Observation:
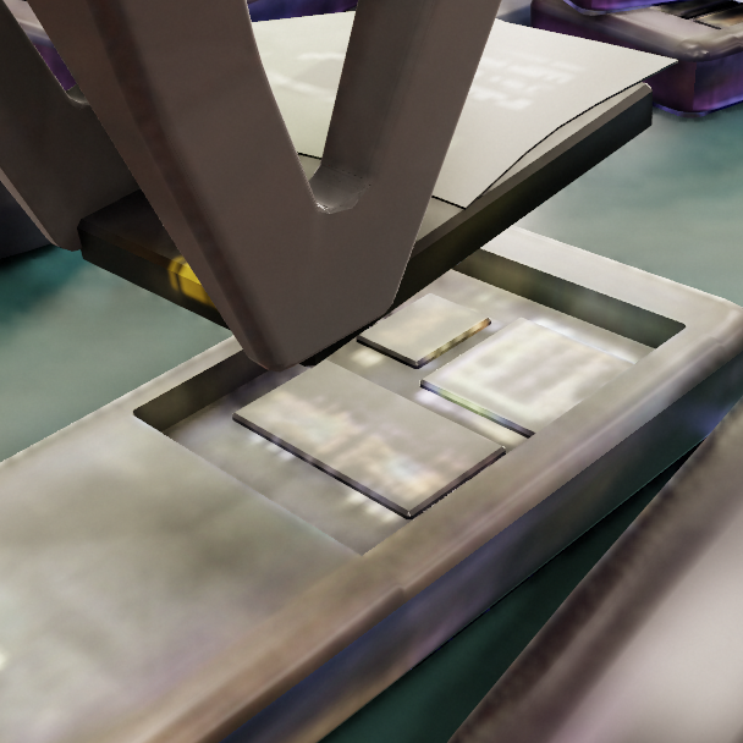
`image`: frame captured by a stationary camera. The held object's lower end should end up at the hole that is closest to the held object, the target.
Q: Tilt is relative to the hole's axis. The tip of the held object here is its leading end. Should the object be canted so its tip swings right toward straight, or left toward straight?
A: Left
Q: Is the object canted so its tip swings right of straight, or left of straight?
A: Right
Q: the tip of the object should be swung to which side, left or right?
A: left
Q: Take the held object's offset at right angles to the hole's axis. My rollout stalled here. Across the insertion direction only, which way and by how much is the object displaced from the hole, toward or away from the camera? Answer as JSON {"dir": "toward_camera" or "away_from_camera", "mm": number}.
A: {"dir": "toward_camera", "mm": 2.8}
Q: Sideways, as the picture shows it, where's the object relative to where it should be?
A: Too far left
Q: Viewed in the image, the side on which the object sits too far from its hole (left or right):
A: Left
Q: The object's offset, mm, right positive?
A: -4.1 mm
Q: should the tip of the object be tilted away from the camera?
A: no
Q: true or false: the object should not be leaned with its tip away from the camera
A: true
